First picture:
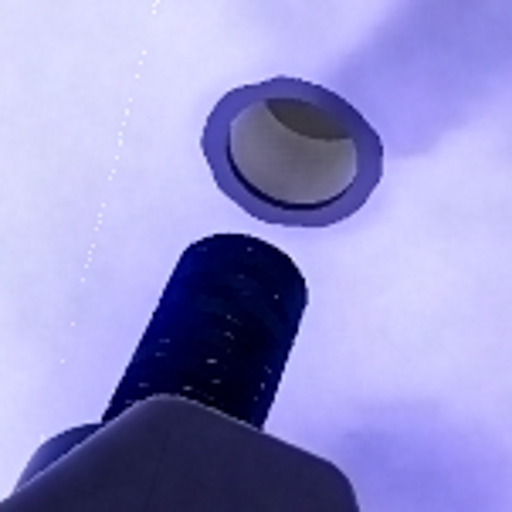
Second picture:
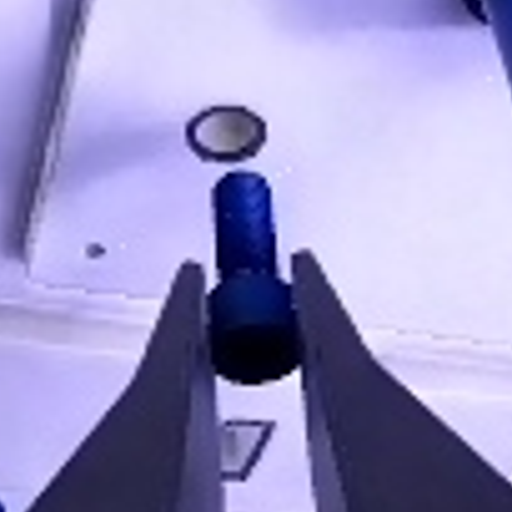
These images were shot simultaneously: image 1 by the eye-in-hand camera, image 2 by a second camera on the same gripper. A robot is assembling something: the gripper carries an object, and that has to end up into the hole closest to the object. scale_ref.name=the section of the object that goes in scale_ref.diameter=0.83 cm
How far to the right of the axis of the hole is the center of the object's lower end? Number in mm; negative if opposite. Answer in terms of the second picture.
1
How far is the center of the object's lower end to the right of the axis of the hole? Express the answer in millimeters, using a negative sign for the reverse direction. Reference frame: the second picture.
1
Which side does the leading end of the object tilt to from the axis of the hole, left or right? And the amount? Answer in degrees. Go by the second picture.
Left, 1°
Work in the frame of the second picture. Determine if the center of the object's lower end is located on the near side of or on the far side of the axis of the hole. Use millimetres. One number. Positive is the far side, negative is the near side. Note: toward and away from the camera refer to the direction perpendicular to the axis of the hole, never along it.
-1
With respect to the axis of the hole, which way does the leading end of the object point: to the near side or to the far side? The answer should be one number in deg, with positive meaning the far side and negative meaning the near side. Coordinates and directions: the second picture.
1
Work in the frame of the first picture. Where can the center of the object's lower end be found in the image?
(241, 283)
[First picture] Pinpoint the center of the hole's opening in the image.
(290, 155)
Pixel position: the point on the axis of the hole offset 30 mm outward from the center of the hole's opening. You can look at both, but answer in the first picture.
(157, 456)
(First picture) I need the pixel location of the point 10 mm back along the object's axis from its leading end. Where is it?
(196, 389)
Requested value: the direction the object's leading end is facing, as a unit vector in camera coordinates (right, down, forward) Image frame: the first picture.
[0.37, -0.52, 0.77]
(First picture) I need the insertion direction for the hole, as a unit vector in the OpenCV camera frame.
[0.37, -0.50, 0.78]
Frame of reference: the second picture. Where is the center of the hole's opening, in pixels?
(226, 134)
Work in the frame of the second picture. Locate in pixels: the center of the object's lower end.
(241, 190)
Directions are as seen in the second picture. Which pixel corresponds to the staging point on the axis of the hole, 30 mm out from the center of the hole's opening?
(240, 296)
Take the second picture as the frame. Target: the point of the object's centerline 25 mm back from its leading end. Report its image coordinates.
(256, 334)
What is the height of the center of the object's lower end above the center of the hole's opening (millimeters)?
12 mm
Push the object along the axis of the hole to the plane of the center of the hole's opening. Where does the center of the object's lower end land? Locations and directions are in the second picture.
(235, 128)
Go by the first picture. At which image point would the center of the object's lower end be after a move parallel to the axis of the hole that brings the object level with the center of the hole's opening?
(288, 176)
